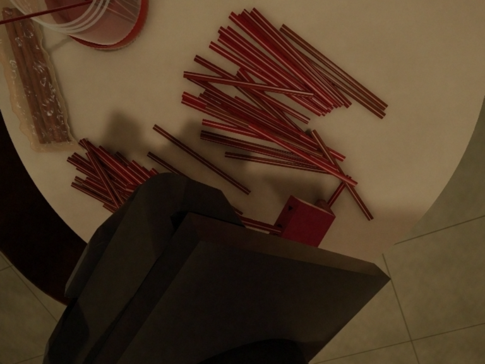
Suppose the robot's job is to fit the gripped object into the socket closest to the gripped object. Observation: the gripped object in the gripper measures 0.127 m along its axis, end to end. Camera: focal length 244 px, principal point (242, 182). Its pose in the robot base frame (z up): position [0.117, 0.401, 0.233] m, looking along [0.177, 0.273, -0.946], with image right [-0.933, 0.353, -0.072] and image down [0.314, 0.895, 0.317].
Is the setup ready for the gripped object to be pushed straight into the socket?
No. Shift the gripped object 5 mm further from the camera. Then slide it straight in.
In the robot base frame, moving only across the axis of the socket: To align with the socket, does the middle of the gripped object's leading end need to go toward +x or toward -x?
+x
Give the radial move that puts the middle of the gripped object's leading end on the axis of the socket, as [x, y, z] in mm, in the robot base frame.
[3.4, -0.5, -3.8]
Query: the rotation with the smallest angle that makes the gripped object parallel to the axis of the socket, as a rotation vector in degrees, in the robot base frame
[0, 0, 0]
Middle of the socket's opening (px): (277, 229)
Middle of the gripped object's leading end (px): (280, 231)
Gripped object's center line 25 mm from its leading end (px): (260, 225)
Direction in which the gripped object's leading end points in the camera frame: [0.74, 0.30, 0.61]
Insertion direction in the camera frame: [0.74, 0.31, 0.60]
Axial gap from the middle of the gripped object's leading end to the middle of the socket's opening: 2 mm
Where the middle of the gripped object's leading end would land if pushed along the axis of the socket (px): (282, 231)
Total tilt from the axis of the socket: 0.5°
